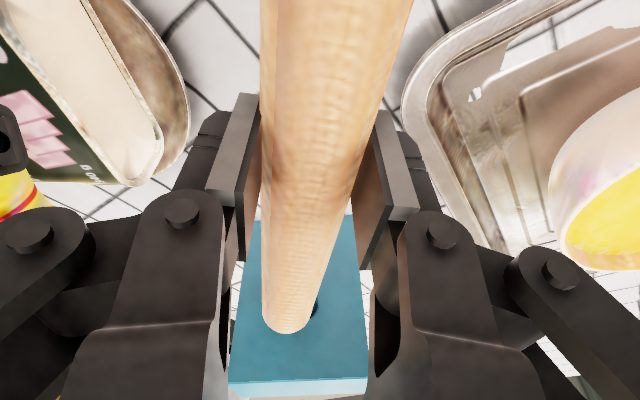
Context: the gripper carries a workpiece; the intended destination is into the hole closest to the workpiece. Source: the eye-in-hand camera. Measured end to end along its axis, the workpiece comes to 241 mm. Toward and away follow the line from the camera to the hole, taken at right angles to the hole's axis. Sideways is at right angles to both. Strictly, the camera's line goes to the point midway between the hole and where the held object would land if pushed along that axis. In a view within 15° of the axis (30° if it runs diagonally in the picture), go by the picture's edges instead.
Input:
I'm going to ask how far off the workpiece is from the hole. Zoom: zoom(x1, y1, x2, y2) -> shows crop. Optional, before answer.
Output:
zoom(130, 150, 380, 400)
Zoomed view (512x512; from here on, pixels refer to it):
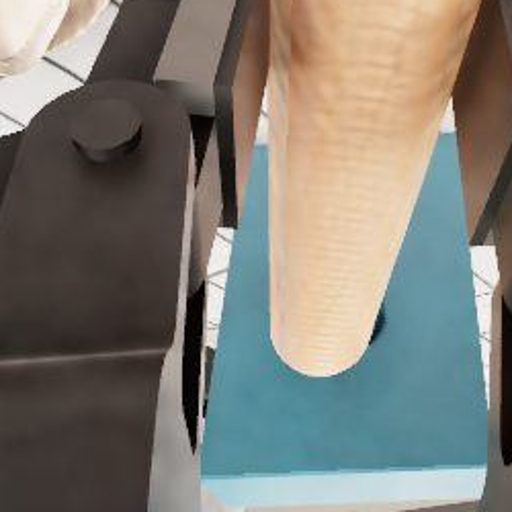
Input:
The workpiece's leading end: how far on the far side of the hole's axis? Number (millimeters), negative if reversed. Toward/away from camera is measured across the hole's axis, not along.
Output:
-14.0
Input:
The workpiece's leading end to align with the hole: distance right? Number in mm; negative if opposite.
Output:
7.0
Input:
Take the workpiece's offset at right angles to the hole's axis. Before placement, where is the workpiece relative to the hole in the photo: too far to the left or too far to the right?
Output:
It's too far to the left.
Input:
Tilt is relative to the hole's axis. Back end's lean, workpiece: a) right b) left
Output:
a
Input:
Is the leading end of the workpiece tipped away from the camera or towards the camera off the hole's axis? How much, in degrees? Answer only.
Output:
away, 6°
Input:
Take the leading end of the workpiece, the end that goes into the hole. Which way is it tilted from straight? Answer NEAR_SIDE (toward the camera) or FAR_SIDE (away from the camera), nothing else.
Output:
FAR_SIDE
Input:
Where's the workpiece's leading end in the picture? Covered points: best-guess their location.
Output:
(320, 329)
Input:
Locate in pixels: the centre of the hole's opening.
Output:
(341, 312)
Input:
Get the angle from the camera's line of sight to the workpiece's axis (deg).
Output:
21°
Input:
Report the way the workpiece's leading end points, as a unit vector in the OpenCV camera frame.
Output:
[-0.14, 0.63, 0.77]
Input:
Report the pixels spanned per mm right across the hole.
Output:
3.4
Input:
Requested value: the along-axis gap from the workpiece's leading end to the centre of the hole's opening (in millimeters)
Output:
25.7 mm
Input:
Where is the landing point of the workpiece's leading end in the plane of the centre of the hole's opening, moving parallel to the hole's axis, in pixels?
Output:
(334, 365)
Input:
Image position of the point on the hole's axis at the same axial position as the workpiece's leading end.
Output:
(329, 273)
